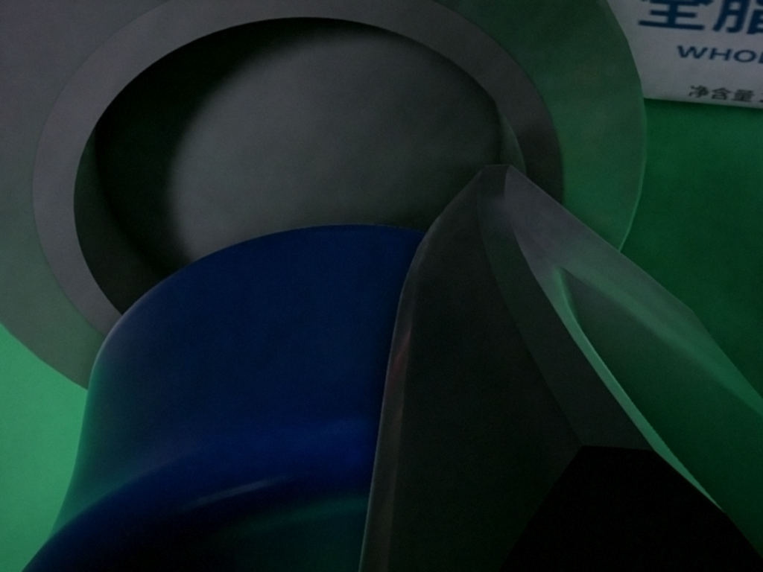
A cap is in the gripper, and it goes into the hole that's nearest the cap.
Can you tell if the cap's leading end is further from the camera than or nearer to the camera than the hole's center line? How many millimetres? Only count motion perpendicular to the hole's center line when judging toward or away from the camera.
Further, 8 mm
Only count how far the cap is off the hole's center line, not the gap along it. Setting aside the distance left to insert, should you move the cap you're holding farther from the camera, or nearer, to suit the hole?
Nearer
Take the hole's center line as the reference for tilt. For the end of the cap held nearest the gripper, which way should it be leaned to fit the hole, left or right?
left
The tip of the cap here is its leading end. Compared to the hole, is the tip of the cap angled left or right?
Left.
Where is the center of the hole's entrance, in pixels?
(310, 236)
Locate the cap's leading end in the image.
(331, 400)
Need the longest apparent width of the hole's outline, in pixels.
454 px
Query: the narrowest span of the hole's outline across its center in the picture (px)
363 px
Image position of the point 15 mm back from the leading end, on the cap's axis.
(351, 548)
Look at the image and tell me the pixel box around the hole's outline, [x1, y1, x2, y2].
[74, 17, 528, 382]
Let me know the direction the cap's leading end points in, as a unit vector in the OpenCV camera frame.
[-0.16, -0.67, 0.72]
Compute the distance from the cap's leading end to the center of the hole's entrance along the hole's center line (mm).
15 mm
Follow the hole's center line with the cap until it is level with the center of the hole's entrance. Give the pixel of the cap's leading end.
(321, 296)
